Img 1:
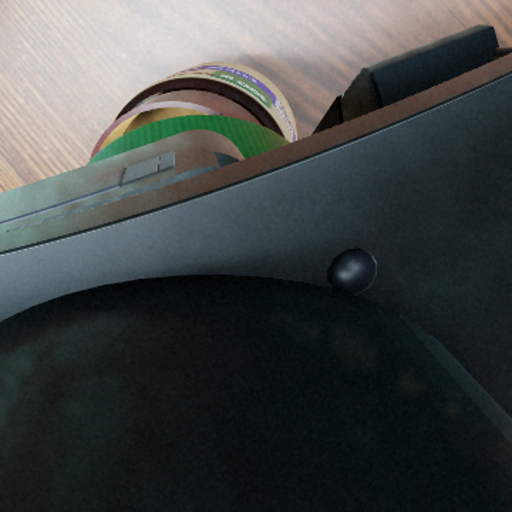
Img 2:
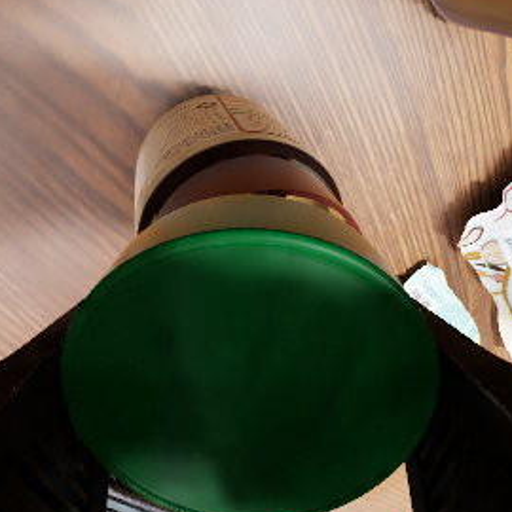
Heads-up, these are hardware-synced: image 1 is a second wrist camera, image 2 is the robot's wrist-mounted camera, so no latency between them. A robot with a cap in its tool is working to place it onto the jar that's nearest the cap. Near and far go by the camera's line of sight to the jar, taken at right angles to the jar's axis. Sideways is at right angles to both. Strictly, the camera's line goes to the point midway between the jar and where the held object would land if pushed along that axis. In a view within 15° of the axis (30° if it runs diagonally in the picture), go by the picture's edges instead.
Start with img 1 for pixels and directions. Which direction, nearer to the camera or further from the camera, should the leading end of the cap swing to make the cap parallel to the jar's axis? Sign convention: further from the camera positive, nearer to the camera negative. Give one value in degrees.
1.2

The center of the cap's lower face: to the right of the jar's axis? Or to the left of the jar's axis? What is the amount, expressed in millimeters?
Right, 9.8 mm

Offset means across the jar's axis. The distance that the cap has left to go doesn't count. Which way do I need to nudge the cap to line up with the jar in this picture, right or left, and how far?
Left, 9.8 mm

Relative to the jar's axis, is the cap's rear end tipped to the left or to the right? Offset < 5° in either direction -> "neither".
Right

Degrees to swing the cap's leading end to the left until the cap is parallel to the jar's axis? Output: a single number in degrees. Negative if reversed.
-22.0
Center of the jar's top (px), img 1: [177, 198]
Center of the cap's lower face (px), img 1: [196, 235]
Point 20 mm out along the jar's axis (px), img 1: [158, 224]
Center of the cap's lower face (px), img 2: [250, 348]
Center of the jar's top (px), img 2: [266, 289]
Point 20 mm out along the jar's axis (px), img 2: [289, 342]
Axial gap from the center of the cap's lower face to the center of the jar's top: 23.2 mm
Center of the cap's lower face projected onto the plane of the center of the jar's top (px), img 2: [228, 283]
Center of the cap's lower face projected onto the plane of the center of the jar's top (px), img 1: [213, 203]
